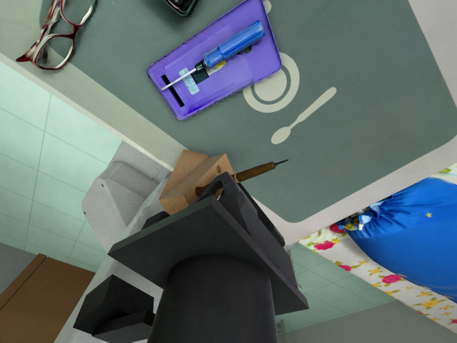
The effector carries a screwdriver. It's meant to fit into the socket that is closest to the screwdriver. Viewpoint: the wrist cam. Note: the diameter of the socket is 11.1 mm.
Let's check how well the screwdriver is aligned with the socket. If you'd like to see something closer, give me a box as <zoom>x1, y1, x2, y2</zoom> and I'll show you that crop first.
<zoom>140, 150, 240, 250</zoom>
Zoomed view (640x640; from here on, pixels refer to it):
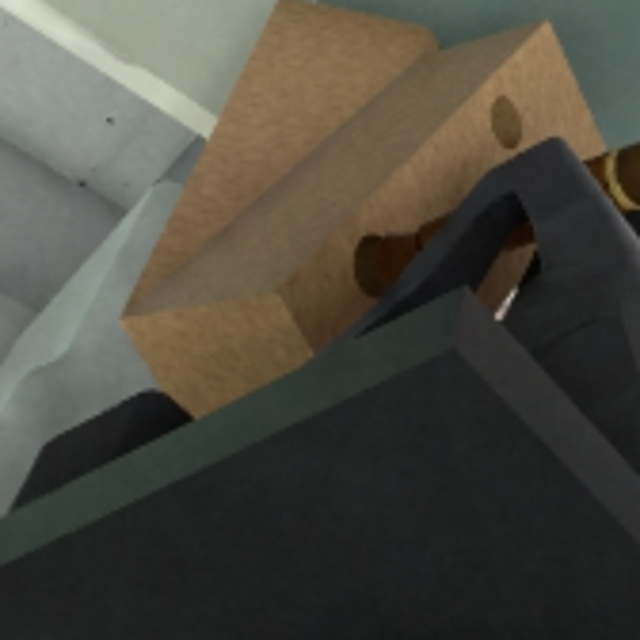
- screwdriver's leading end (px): [393, 262]
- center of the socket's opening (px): [375, 266]
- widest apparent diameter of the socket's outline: 66 px
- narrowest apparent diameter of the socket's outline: 44 px
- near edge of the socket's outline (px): [353, 270]
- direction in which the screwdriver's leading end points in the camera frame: [-0.80, 0.31, 0.51]
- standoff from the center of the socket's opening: 2.7 mm
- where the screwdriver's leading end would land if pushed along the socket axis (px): [381, 264]
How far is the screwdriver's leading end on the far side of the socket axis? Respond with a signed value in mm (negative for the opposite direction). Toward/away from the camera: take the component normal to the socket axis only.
+1.6
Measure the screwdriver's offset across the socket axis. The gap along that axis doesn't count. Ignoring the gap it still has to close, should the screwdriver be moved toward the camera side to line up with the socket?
Yes
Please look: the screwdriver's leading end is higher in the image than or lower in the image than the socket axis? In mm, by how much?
0.2 mm higher
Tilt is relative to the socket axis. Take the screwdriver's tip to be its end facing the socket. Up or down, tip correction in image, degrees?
Up 7.2°
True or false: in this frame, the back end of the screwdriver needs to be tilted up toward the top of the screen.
False
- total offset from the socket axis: 1.6 mm
